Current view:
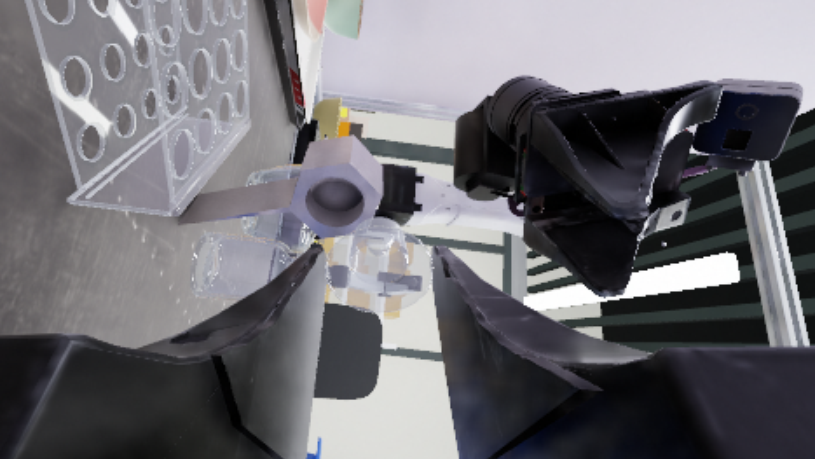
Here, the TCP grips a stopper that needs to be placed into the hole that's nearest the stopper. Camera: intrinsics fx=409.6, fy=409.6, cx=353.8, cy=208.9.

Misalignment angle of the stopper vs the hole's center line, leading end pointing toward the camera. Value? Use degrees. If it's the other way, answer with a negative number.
0
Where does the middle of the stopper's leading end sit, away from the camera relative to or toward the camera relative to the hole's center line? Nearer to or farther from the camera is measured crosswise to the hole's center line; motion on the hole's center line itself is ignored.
Toward
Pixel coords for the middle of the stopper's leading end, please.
[378, 237]
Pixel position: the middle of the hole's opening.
[334, 203]
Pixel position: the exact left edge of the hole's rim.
[305, 200]
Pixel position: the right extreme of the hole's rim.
[364, 205]
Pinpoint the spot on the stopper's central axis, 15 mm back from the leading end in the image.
[378, 262]
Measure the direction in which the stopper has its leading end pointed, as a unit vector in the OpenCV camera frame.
[0.04, -0.55, 0.83]
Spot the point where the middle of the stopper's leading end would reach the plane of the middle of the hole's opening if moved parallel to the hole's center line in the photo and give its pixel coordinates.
[378, 195]
